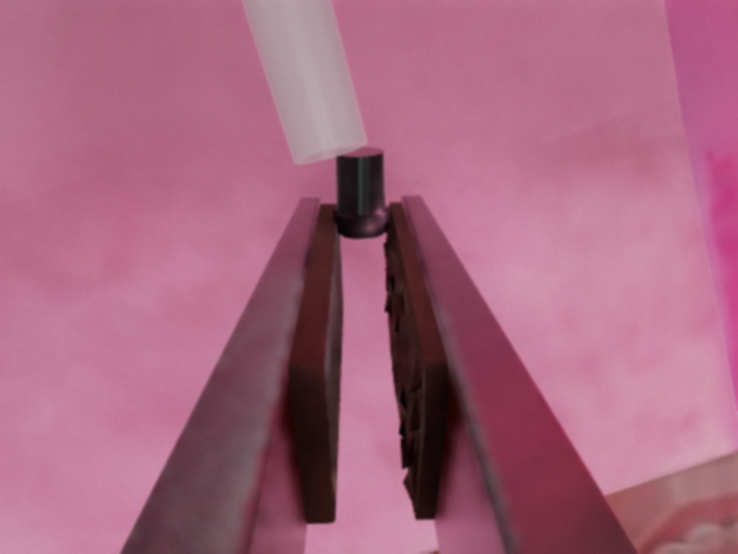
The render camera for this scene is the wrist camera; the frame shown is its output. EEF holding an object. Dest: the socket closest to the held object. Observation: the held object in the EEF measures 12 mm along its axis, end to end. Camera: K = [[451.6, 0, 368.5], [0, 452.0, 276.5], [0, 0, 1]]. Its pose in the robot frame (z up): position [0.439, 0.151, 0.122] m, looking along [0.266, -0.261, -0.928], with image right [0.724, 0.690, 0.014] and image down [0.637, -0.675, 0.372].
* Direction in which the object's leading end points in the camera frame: [-0.03, -0.90, -0.44]
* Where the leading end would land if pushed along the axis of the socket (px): [355, 138]
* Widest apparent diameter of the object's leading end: 50 px
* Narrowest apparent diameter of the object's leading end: 10 px

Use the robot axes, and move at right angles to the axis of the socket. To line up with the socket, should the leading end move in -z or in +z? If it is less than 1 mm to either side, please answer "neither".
+z
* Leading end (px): [359, 151]

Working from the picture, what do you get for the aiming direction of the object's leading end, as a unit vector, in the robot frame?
[-0.71, 0.70, 0.08]
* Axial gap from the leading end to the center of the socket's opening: 1.8 mm

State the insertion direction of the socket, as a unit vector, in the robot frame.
[-0.85, 0.52, 0.03]

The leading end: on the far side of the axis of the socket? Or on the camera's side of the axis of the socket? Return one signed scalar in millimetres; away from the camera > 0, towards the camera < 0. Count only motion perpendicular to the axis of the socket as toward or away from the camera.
7.2

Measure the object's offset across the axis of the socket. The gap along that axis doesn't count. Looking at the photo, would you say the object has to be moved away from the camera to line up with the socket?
No
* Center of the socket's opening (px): [330, 152]
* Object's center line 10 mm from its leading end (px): [361, 219]
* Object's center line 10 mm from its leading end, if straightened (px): [376, 217]
